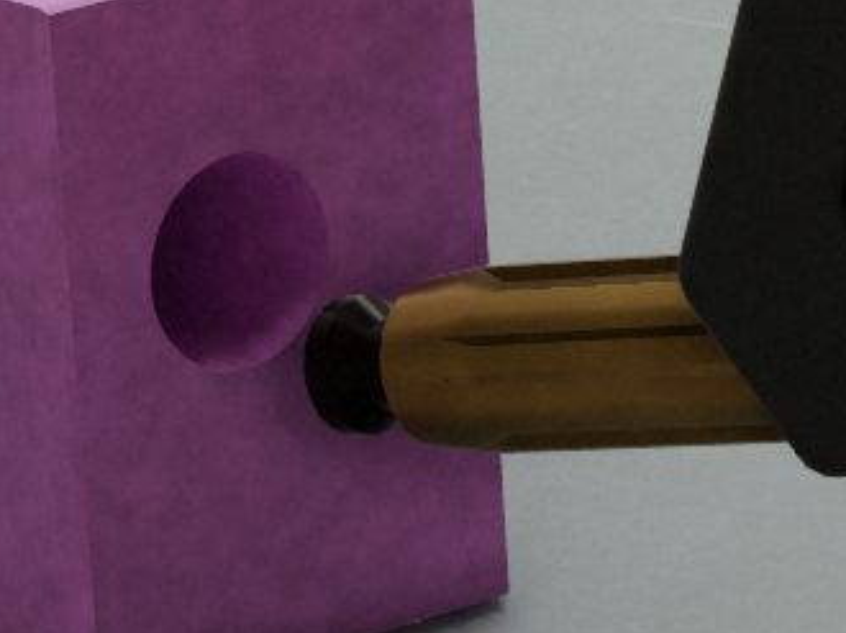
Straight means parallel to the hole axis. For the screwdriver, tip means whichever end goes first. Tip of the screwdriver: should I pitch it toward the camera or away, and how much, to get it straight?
Away, 5°

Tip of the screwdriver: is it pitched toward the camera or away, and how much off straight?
Toward, 5°

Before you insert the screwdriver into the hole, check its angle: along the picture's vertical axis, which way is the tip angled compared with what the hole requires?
Down

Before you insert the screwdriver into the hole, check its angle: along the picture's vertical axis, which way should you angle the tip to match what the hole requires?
Up

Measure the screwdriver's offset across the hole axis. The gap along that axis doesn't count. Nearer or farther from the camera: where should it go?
nearer

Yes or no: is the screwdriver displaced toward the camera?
No

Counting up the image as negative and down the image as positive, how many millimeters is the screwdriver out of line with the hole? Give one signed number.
+3.9 mm
